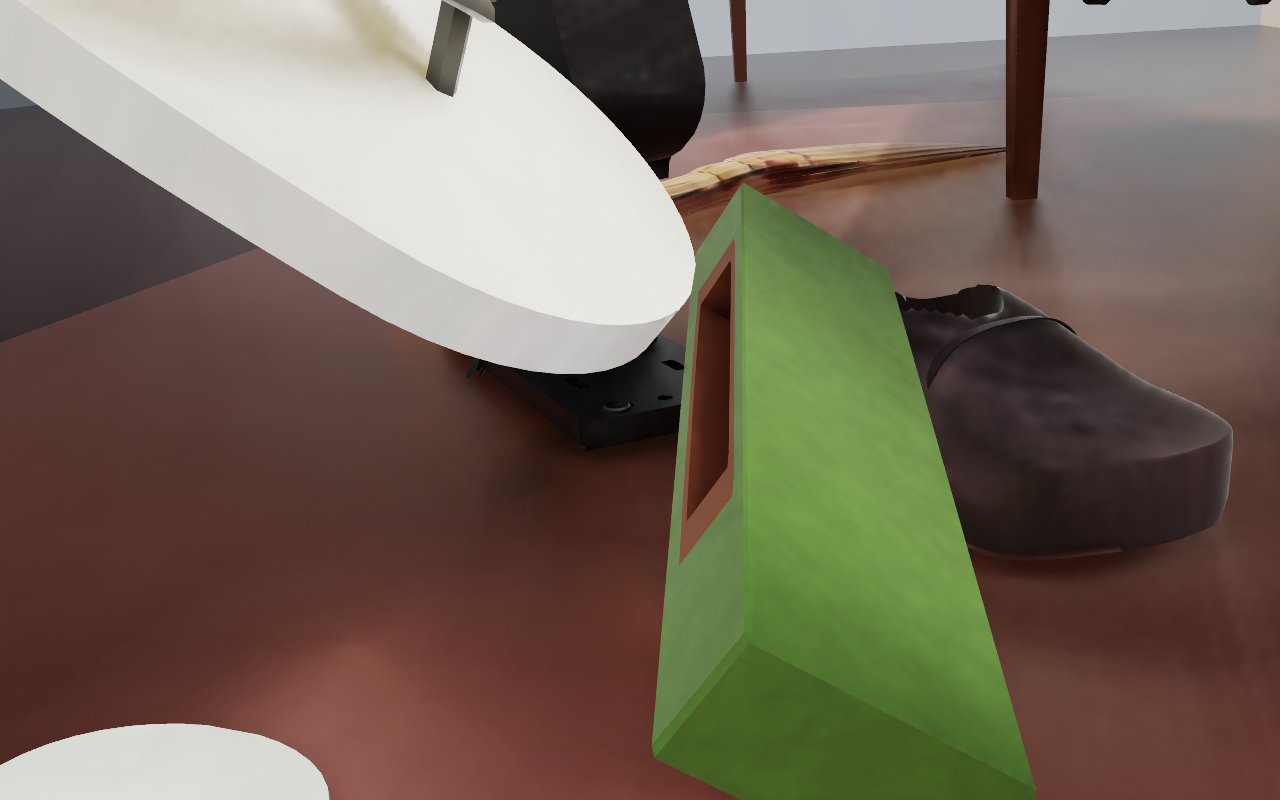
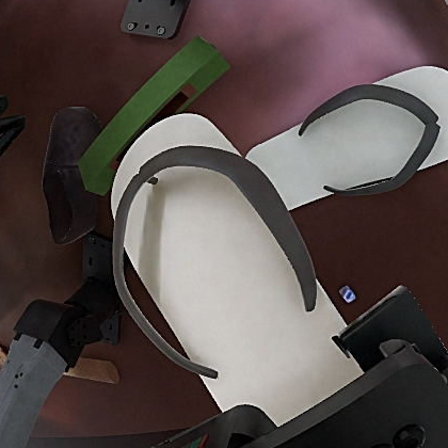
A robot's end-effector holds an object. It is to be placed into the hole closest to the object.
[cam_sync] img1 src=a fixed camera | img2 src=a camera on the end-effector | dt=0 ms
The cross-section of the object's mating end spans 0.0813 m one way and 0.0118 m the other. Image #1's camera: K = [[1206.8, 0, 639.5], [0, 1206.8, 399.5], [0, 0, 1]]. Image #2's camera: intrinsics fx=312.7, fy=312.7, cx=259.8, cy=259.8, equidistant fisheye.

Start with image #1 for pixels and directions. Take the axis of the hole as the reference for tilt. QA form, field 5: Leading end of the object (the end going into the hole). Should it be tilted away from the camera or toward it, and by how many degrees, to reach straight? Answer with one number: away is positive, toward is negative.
-3°
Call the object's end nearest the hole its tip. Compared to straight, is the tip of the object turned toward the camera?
No
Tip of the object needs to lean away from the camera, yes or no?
No
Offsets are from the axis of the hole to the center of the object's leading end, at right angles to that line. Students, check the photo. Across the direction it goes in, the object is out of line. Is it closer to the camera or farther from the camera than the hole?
Farther
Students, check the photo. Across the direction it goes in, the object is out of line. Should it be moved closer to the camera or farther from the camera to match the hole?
Closer
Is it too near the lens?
No
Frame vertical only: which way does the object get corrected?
Toward the bottom
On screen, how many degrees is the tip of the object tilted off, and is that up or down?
3°, down
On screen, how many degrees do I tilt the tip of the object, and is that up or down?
3°, up
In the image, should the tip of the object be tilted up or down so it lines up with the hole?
up
